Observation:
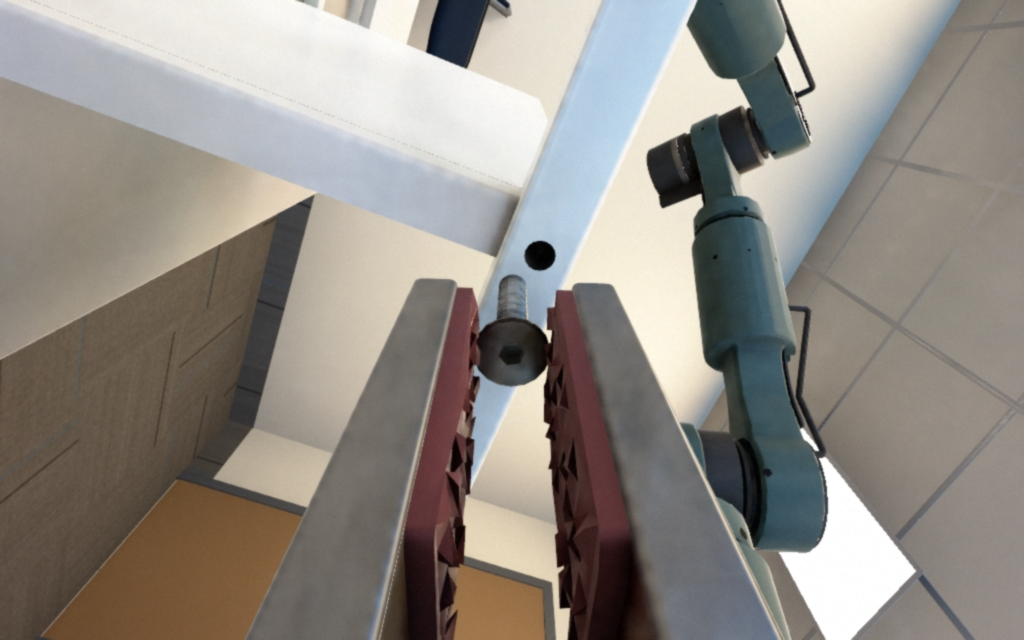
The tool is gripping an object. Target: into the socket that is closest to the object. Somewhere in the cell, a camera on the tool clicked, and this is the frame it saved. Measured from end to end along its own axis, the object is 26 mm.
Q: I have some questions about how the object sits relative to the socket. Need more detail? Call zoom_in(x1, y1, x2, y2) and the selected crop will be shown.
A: zoom_in(440, 210, 610, 380)
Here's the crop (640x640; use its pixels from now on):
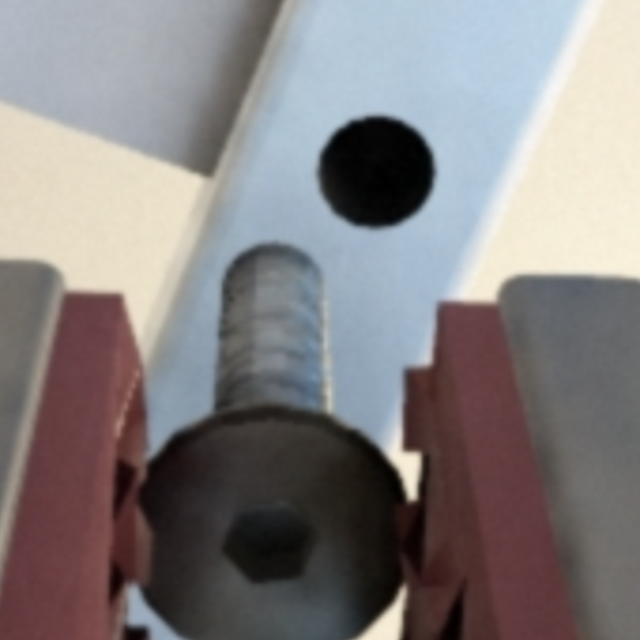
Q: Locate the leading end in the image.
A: x=273, y=286
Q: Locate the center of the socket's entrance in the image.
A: x=376, y=173
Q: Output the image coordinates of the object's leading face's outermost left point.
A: x=222, y=287
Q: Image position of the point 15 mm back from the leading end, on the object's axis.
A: x=271, y=418
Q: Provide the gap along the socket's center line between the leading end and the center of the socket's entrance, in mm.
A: 17.7
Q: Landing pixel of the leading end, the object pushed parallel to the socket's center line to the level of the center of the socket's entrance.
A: x=280, y=169
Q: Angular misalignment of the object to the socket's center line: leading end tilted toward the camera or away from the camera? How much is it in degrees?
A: 0°
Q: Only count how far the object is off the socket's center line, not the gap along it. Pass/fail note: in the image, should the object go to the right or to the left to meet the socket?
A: To the right
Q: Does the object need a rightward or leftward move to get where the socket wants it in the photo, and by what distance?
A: Rightward, 5.2 mm
